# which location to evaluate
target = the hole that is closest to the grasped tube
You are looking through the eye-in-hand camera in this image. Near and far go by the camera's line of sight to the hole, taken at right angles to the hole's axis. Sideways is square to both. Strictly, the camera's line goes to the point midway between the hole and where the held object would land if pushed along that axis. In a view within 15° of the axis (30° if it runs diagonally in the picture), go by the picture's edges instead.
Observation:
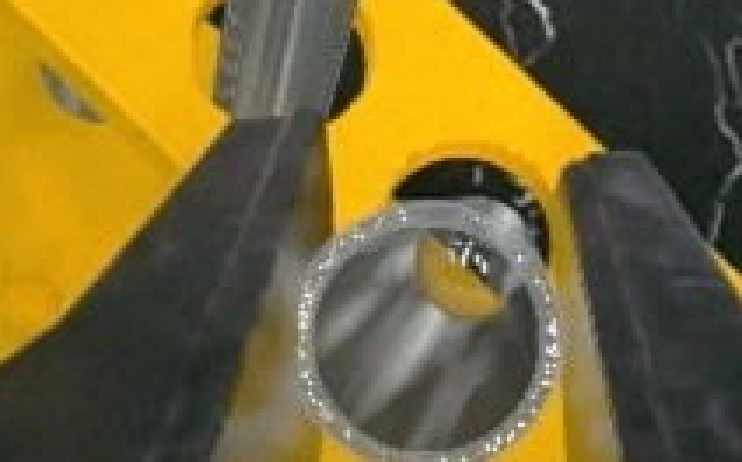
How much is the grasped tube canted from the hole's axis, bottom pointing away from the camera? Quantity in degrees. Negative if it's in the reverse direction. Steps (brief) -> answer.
Bottom at (473, 260)
50 mm back along its center line: (464, 275)
If it were straight, that would be at (545, 130)
The difference has a component of 157.7 px nearer to the camera
At about 9.72 px/mm, that's 157.7 / 9.72 = 16.2 mm
Its tail end leans asin(16.2 / 50) = 19° that way, so its bottom points further from the camera
Answer: 19

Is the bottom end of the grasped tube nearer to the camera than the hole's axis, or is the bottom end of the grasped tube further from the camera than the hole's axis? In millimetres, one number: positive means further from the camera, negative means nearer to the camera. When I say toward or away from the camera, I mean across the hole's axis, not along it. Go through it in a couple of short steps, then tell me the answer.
Bottom at (473, 260), hole at (472, 226)
Gap along the axis ≈ 3.5 mm
Pushed straight in, it lands at (469, 267)
Its miss has a component of 38.3 px nearer to the camera
Scale that way ≈ 7.99 px/mm
Offset = 38.3 / 7.99 = 4.8 mm
Answer: -4.8
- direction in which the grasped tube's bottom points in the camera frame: [0.00, 0.03, 1.00]
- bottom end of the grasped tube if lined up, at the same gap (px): (476, 218)
